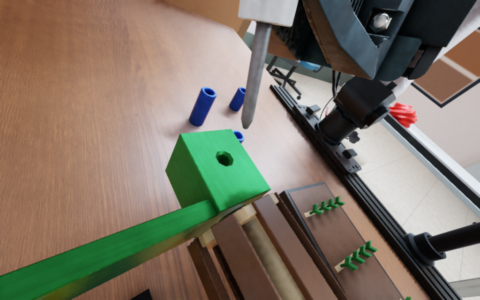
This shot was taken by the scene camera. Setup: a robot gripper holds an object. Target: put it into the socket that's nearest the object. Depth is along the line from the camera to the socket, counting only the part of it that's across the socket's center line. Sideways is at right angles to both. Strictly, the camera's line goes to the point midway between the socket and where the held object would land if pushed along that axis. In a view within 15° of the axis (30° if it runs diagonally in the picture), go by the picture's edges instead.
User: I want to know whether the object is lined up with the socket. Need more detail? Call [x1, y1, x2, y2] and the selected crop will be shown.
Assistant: [150, 20, 320, 190]
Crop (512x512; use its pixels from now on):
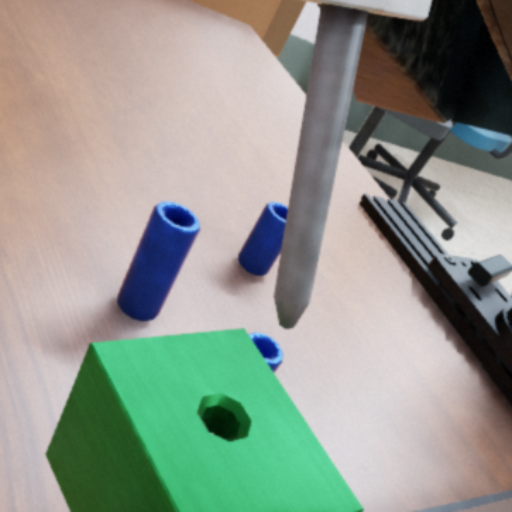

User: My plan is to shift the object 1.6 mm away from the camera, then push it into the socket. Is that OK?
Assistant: Not yet. Swing the object's rear end 22° right and 5° towards the camera, pivoting on its leading end. Then make that move, and guide it straight in.
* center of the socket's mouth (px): [224, 416]
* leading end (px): [286, 327]
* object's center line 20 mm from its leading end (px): [318, 149]
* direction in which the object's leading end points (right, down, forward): [-0.15, 0.83, 0.54]
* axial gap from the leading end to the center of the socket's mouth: 19.5 mm
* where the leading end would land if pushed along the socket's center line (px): [219, 422]
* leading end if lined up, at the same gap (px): [291, 321]
